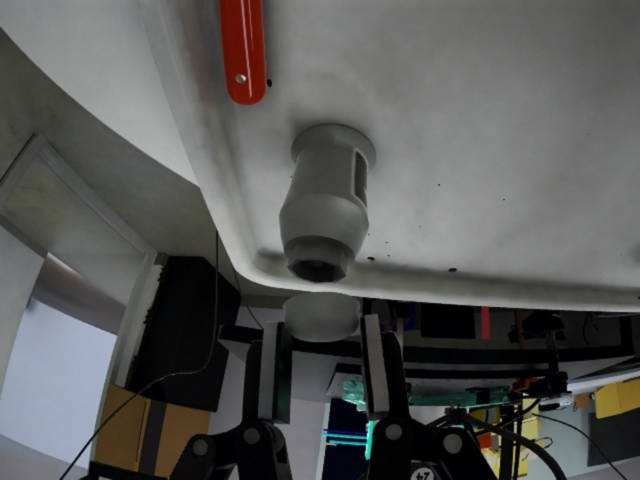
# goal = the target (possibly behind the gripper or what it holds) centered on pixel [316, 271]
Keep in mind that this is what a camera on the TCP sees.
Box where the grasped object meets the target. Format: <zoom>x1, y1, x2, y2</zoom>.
<zoom>250, 210, 390, 350</zoom>
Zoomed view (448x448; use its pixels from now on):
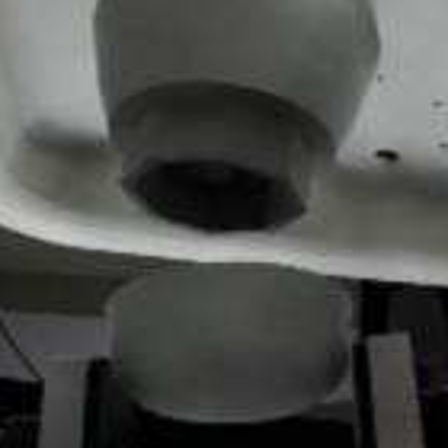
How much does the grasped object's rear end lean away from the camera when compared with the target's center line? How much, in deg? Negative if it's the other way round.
-3.5
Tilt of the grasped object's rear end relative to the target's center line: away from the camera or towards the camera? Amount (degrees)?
towards, 3.5°
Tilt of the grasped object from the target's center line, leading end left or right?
left
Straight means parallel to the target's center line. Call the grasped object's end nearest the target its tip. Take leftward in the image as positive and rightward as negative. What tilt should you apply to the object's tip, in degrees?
-8.0°
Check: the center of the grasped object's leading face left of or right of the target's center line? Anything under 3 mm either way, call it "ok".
right
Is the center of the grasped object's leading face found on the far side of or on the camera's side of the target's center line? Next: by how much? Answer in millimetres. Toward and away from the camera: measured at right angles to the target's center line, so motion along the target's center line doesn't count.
far side, 0.4 mm
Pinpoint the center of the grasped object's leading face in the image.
(229, 313)
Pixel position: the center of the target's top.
(213, 198)
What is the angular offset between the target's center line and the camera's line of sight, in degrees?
64.5°
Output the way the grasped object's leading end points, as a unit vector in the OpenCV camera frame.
[-0.02, -0.82, 0.57]
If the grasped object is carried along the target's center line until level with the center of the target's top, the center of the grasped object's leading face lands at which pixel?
(243, 203)
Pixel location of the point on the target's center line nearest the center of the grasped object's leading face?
(197, 308)
